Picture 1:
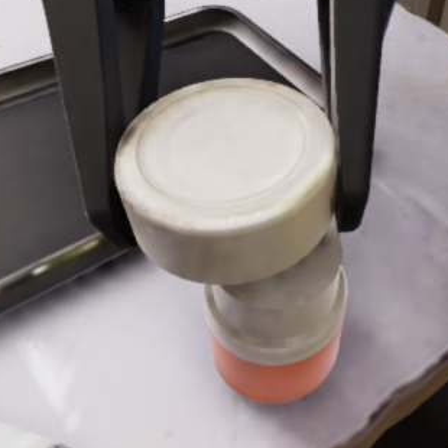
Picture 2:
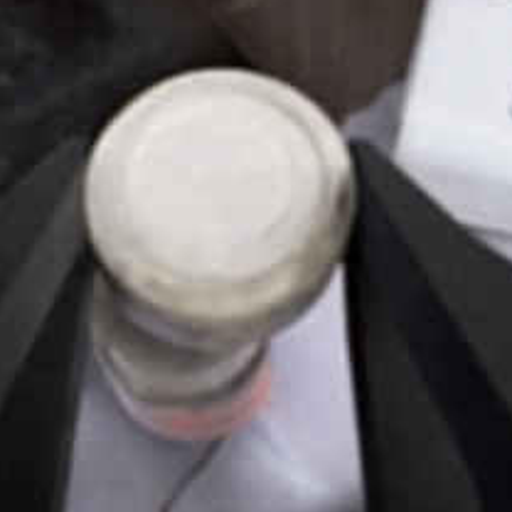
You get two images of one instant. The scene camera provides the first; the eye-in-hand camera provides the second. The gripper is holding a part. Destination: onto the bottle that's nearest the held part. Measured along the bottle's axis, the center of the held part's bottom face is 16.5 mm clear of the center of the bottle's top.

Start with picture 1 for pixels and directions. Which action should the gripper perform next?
Tilt the part's top 3° right, pivoting on its bottom. Shift the part 7 mm right and 3 mm to the far side. Then guide it straight on.
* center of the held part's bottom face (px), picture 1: [235, 199]
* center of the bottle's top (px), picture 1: [275, 248]
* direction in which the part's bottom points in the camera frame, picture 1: [0.01, 0.74, 0.68]
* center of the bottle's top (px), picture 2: [178, 292]
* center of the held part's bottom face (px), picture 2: [219, 228]
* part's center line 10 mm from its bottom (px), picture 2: [218, 195]
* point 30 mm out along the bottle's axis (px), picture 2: [152, 203]
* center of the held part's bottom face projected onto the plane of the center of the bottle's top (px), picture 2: [225, 274]
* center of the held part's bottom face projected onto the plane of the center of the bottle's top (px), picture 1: [238, 262]
